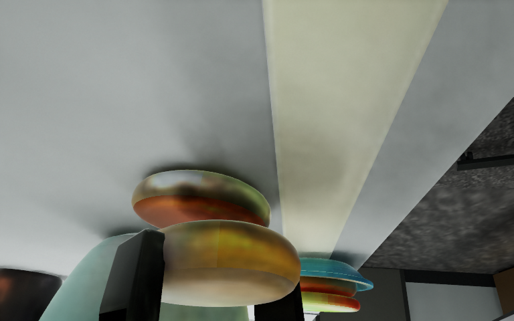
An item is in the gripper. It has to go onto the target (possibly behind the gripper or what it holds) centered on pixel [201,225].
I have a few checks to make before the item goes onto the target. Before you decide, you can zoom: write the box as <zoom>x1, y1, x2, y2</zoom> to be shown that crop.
<zoom>90, 1, 410, 321</zoom>
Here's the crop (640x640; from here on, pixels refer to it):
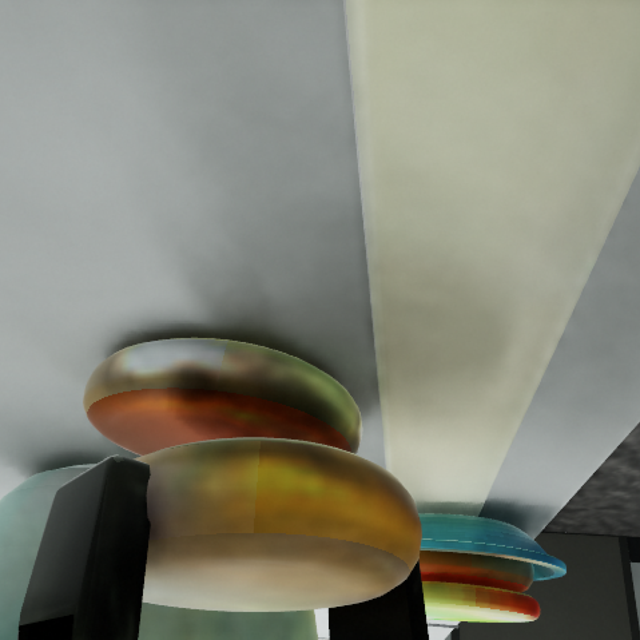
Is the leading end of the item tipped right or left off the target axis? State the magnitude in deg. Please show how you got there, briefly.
Leading end at (262, 486)
10 mm back along its center line: (259, 538)
If it were straight, that would be at (254, 539)
The difference has a component of 4.6 px right
At about 5.29 px/mm, that's 4.6 / 5.29 = 0.9 mm
Its tail end leans asin(0.9 / 10) = 5° that way, so its leading end points left
Answer: 5 deg left
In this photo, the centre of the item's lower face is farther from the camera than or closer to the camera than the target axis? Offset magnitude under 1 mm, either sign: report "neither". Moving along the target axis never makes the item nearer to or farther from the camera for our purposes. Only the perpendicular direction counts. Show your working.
Leading end at (262, 486), target at (223, 449)
Gap along the axis ≈ 13.5 mm
Pushed straight on, it lands at (271, 421)
Its miss has a component of 33.3 px closer to the camera
Scale that way ≈ 1.38 px/mm
Offset = 33.3 / 1.38 = 24.1 mm
Answer: Closer
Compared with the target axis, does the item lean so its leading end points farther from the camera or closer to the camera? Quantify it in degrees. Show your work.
If it were straight, the item would be seen about 76° from end-on
It's seen about 71° from end-on
Its tail end leans 76 - 71 = 5° closer to the camera, so its leading end points farther from the camera
Answer: 5 deg farther
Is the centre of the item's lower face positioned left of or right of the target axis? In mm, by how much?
9.6 mm right
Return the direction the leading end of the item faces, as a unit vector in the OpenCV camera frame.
[-0.02, -0.83, 0.56]
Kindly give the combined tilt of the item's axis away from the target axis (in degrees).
7
